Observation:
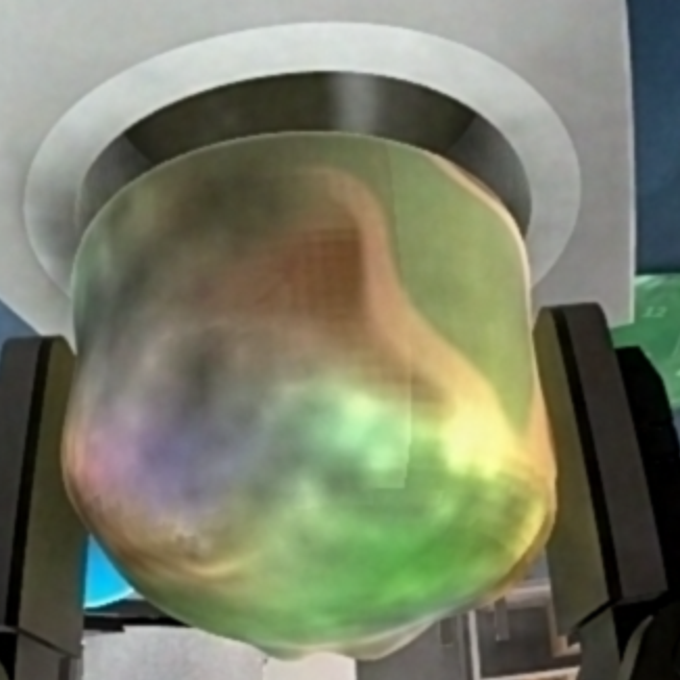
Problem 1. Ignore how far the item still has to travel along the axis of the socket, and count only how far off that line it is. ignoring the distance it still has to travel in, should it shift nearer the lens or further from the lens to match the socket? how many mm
nearer the lens, 4.5 mm
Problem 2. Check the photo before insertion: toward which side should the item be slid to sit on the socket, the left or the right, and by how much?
The right, 0.9 mm
